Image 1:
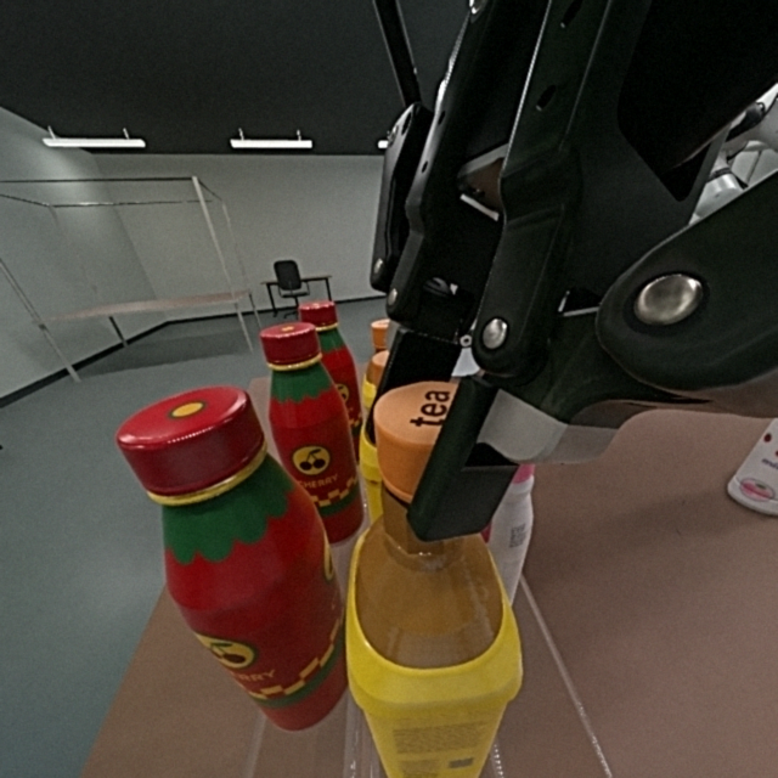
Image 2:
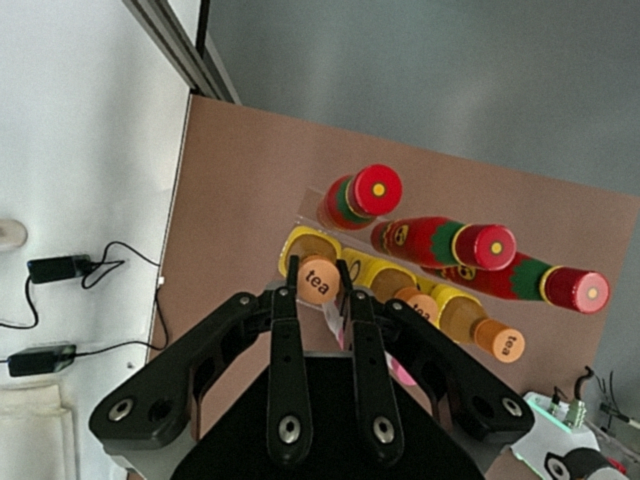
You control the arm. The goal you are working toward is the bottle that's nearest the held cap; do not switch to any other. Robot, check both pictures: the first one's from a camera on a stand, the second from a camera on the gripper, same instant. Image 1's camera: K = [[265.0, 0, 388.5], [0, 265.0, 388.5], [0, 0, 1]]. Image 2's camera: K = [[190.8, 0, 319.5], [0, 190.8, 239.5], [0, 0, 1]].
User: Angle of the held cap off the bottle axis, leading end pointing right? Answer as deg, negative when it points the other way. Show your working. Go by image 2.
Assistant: Leading end at (316,275)
20 mm back along its center line: (318,281)
If it were straight, that would be at (318,281)
The difference has a component of 0.4 px left
At about 1.47 px/mm, that's 0.4 / 1.47 = 0.3 mm
Its back end leans asin(0.3 / 20) = 1° that way, so its leading end points right
So: +1
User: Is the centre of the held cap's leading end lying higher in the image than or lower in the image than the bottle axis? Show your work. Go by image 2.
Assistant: Leading end at (316,275), bottle at (314,269)
Gap along the axis ≈ 2.5 mm
Pushed straight on, it lands at (316,274)
Its miss has a component of 5.1 px down in the image
Scale that way ≈ 1.25 px/mm
Offset = 5.1 / 1.25 = 4.1 mm
So: lower
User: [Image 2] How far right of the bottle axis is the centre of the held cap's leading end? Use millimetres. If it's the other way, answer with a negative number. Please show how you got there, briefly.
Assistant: Leading end at (316,275), bottle at (314,269)
Gap along the axis ≈ 2.5 mm
Pushed straight on, it lands at (316,274)
Its miss has a component of 1.9 px right
Scale that way ≈ 1.26 px/mm
Offset = 1.9 / 1.26 = 1.5 mm
So: +1.5
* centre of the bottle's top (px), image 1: (421,479)
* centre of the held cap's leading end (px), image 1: (430,465)
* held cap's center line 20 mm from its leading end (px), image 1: (430,409)
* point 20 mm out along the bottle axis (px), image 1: (420,423)
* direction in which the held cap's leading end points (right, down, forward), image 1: [0.08, 0.88, 0.47]
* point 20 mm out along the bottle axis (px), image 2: (316,275)
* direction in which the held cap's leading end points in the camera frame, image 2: [-0.09, -0.04, 1.00]
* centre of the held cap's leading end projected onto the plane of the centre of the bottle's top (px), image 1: (430,471)
